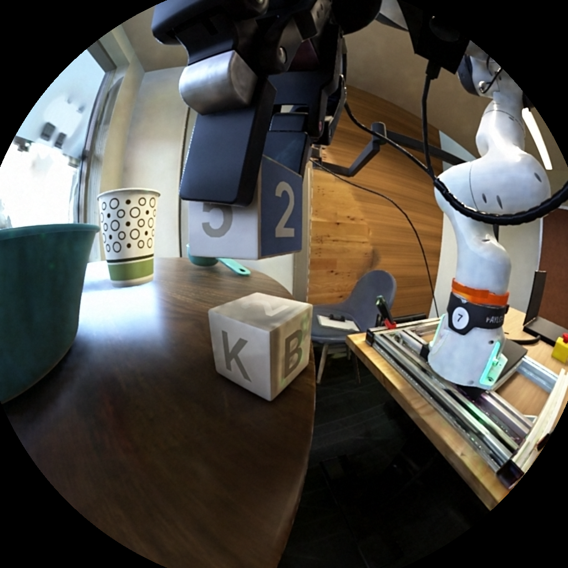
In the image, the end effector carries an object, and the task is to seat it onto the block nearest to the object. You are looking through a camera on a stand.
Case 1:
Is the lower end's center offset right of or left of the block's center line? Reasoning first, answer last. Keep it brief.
Lower end at x=247, y=253, block at x=261, y=306
Gap along the axis ≈ 20.1 mm
Pushed straight on, it lands at x=248, y=307
Its miss has a component of 13.1 px left
Scale that way ≈ 2.65 px/mm
Offset = 13.1 / 2.65 = 4.9 mm
Answer: Left

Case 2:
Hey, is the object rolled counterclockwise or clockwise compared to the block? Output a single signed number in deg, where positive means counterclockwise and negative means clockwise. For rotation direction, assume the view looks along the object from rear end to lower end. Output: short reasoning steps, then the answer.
Across its lower end, its midline runs from x=217, y=252 to x=285, y=255
Matched to the block, that would run from x=220, y=252 to x=282, y=256
So it's rolled about 5° counterclockwise
Answer: 5

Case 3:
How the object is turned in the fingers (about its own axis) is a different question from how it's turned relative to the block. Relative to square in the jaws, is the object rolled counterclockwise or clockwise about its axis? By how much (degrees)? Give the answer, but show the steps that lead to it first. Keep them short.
Across its lower end, its midline runs from x=217, y=252 to x=285, y=255
Square in the fingers, that would run from x=214, y=252 to x=287, y=255
So it's rolled about 7° clockwise
Answer: 7° clockwise
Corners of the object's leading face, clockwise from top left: x=188, y=256, x=241, y=249, x=303, y=252, x=258, y=261
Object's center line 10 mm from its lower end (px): x=247, y=225
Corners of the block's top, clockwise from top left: x=206, y=308, x=256, y=291, x=314, y=303, x=270, y=331
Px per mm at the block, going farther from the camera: 0.9
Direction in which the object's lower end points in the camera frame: [-0.01, 0.97, 0.24]
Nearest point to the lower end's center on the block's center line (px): x=261, y=253
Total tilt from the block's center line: 1°
